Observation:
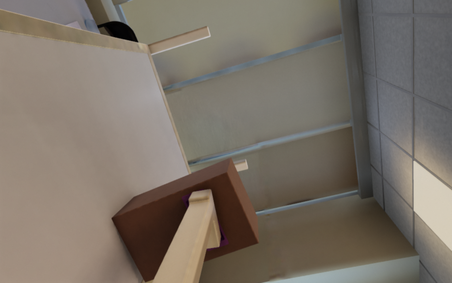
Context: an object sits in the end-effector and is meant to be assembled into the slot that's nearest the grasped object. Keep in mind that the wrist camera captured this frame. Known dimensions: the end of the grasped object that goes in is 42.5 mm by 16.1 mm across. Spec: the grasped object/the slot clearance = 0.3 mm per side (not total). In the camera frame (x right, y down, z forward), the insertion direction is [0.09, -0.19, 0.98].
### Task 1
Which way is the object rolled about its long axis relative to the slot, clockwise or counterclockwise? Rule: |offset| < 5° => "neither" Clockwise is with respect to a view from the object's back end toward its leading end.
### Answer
clockwise

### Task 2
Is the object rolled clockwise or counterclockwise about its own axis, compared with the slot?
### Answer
clockwise

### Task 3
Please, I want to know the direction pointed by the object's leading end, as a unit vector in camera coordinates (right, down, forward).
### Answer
[0.07, -0.19, 0.98]

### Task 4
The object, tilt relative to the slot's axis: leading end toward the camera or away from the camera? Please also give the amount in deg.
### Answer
away, 1°

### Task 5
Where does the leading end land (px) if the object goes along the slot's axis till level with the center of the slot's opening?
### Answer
(207, 213)

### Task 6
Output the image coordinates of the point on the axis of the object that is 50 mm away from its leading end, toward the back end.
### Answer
(196, 249)

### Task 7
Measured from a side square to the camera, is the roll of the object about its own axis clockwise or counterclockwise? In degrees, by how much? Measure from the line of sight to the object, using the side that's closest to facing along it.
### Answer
counterclockwise, 27°

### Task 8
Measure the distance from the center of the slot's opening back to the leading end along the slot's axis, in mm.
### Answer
1.7 mm

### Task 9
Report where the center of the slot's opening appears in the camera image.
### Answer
(205, 220)

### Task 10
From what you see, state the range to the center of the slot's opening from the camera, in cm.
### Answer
23.7 cm

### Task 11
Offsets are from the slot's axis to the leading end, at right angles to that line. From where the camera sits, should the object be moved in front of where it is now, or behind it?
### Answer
behind

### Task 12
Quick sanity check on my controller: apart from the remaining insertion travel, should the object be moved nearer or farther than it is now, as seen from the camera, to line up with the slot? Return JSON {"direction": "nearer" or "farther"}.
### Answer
{"direction": "farther"}

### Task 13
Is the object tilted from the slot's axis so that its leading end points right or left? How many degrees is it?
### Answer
left, 1°

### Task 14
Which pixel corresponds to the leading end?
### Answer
(206, 214)

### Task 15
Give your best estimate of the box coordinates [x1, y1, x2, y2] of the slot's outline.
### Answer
[185, 194, 225, 246]
